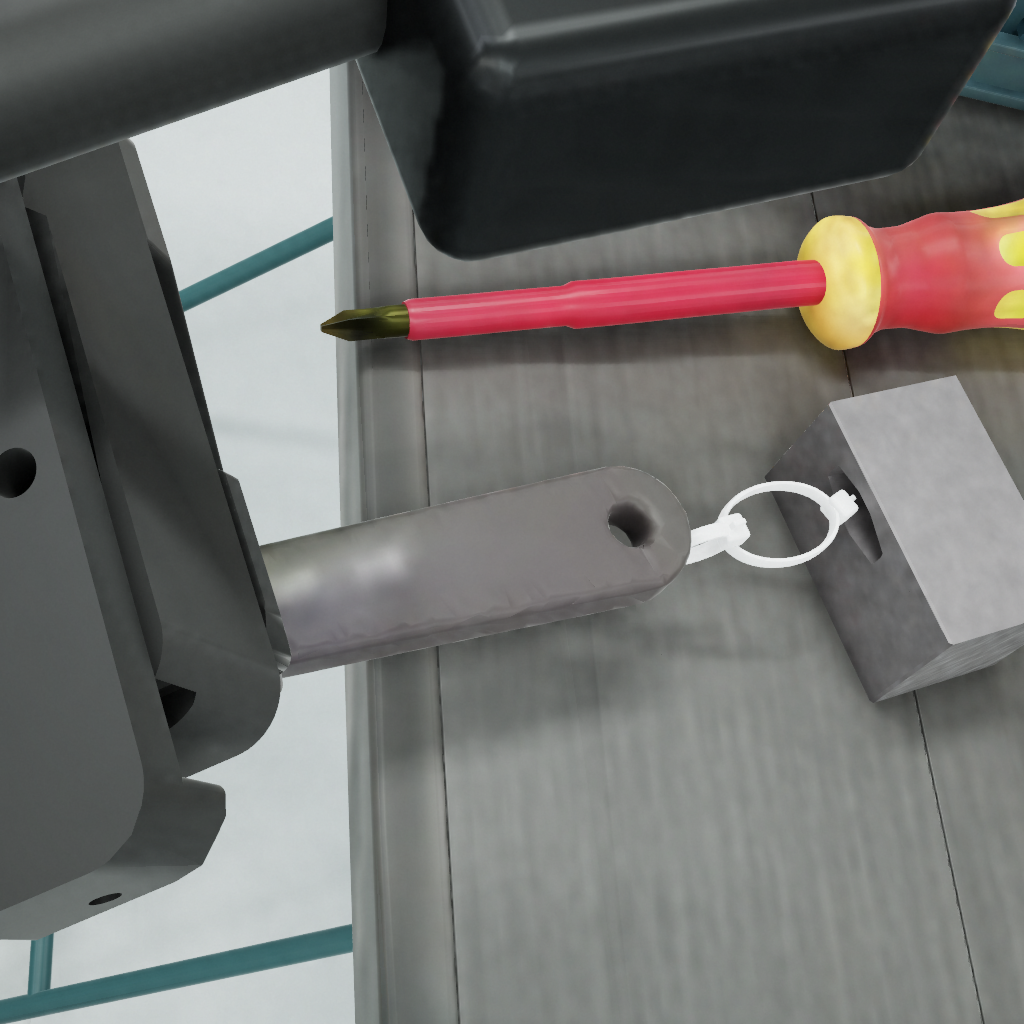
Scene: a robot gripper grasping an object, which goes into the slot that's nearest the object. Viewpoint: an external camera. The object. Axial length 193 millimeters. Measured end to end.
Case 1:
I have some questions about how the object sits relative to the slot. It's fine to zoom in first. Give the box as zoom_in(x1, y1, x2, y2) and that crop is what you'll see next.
zoom_in(614, 290, 1024, 700)
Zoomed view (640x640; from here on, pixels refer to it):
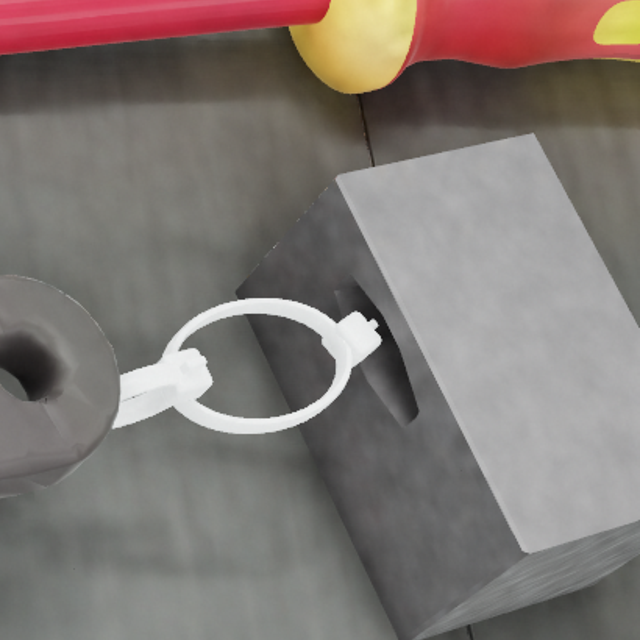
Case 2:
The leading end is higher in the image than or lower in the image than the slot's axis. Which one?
higher
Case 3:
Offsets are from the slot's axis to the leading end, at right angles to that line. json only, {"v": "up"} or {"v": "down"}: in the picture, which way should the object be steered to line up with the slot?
{"v": "down"}
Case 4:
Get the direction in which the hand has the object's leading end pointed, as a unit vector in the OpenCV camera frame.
[0.88, -0.19, 0.44]
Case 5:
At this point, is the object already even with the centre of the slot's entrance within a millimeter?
yes
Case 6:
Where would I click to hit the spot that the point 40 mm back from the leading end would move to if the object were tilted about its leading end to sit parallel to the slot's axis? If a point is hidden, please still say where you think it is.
(69, 412)
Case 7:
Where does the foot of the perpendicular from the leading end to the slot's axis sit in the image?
(375, 350)
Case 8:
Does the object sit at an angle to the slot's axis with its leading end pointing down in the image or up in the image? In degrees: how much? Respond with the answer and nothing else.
0°
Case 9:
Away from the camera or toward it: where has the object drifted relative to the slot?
Toward it
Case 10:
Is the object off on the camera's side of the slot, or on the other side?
the camera's side
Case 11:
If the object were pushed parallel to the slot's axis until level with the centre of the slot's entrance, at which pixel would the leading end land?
(377, 335)
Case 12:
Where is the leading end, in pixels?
(376, 335)
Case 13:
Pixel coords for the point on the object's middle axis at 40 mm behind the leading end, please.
(76, 407)
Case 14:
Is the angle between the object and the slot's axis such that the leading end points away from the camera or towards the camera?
away
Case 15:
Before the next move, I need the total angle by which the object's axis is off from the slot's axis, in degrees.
2°
